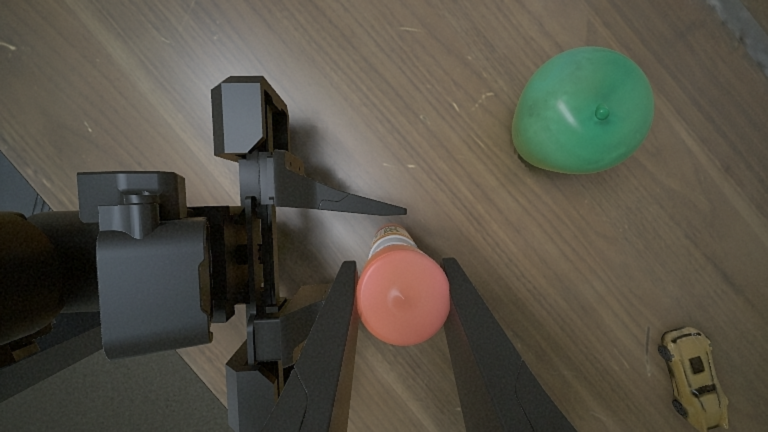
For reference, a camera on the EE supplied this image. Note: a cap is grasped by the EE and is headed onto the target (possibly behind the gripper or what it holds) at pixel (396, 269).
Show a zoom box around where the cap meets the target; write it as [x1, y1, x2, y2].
[330, 190, 480, 340]
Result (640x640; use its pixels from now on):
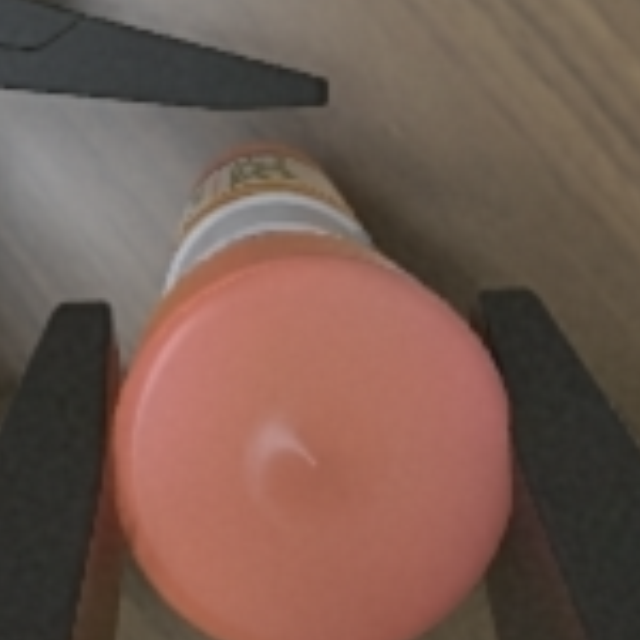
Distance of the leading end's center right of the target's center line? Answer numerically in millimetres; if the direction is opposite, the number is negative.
0.0
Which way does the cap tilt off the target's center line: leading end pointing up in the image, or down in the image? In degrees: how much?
Down, 5°
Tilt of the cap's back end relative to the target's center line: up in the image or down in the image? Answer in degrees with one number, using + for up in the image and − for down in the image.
+5
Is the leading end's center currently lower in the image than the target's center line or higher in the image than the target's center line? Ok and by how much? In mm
Higher, 1.7 mm
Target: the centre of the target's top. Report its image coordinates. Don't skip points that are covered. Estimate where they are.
[282, 338]
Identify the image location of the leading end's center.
[295, 396]
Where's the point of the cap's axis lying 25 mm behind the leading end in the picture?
[315, 462]
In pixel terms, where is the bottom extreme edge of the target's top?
[282, 456]
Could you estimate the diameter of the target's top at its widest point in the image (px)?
237 px
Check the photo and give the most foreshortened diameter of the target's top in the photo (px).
229 px
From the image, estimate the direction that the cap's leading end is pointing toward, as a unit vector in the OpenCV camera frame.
[0.00, 0.03, 1.00]
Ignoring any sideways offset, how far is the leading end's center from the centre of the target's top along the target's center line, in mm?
Unclear from nearly end-on: roughly 20 to 36 mm. A side view would settle it.
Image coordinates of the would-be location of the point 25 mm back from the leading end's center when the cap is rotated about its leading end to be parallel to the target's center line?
[312, 494]
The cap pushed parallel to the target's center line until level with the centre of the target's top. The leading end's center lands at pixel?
[282, 322]
